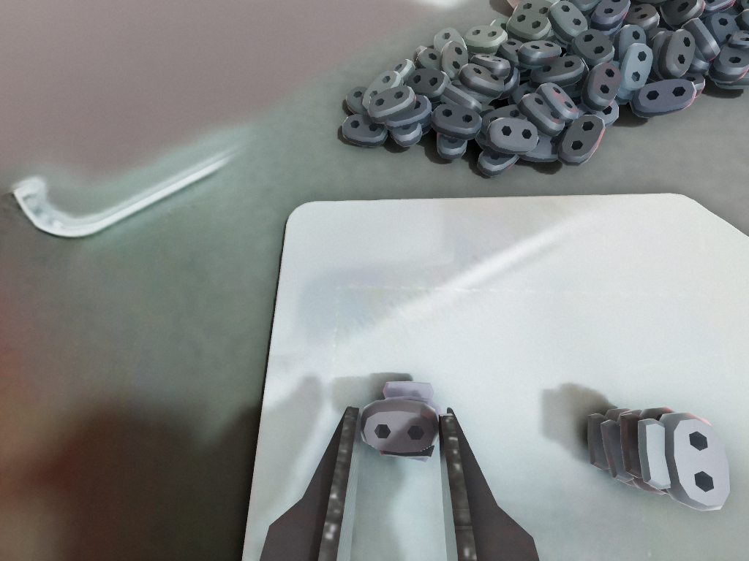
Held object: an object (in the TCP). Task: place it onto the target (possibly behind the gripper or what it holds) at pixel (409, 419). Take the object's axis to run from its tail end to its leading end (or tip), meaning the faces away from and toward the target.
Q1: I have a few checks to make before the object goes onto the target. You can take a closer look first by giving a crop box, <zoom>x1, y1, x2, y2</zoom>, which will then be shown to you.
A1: <zoom>320, 340, 460, 480</zoom>
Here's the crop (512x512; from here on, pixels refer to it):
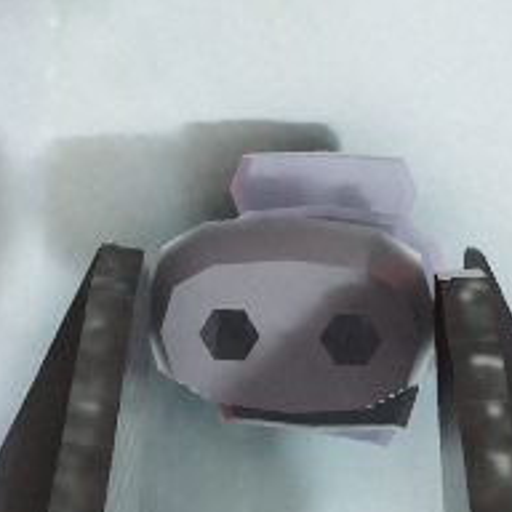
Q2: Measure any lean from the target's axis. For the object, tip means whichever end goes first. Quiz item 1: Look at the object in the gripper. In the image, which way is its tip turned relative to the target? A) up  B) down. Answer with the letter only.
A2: A
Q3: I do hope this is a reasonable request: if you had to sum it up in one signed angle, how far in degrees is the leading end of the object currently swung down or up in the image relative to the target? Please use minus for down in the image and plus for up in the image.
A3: +26.7°
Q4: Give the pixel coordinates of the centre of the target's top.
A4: x=326, y=290
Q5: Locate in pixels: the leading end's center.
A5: x=290, y=288
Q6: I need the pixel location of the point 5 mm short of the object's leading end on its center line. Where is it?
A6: x=289, y=321
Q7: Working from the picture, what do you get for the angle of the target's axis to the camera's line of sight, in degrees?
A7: 1.9
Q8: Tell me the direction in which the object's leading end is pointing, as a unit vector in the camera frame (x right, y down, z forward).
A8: [0.08, -0.11, 0.99]
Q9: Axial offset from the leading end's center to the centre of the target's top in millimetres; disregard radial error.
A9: Unclear when looking along the axis: probably 3 to 16 mm. A side view would help.
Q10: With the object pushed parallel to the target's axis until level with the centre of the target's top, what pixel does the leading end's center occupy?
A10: x=290, y=286
